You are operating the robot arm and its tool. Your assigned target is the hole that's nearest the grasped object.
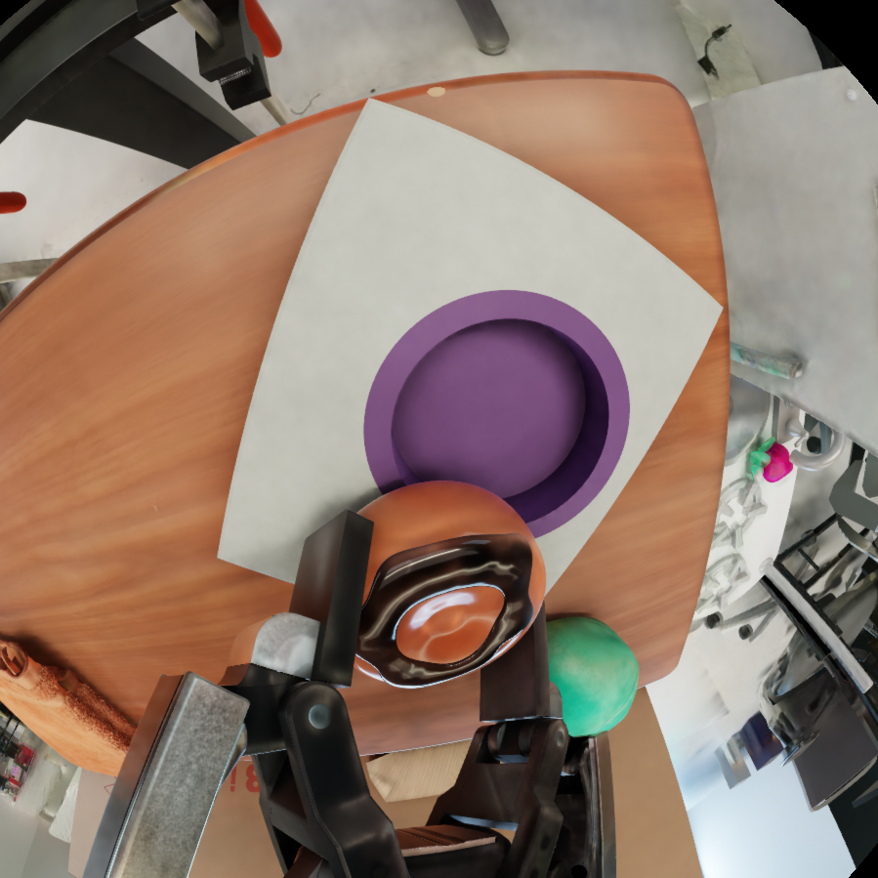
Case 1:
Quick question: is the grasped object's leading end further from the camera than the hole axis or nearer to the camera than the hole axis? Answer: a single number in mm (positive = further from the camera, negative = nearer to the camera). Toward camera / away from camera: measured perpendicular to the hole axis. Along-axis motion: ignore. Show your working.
Leading end at (423, 565), hole at (506, 434)
Gap along the axis ≈ 7.6 mm
Pushed straight in, it lands at (421, 549)
Its miss has a component of 85.3 px further from the camera
Scale that way ≈ 2.95 px/mm
Offset = 85.3 / 2.95 = 28.9 mm
Final answer: +28.9

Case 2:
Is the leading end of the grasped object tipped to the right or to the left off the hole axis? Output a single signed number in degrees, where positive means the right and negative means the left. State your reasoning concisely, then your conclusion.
Leading end at (423, 565)
20 mm back along its center line: (444, 614)
If it were straight, that would be at (429, 615)
The difference has a component of 14.8 px to the right
At about 3.88 px/mm, that's 14.8 / 3.88 = 3.8 mm
Its tail end leans asin(3.8 / 20) = 11° that way, so its leading end points to the left
Final answer: -11
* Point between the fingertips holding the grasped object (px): (440, 557)
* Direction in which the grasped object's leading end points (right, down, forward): [-0.23, -0.46, 0.86]
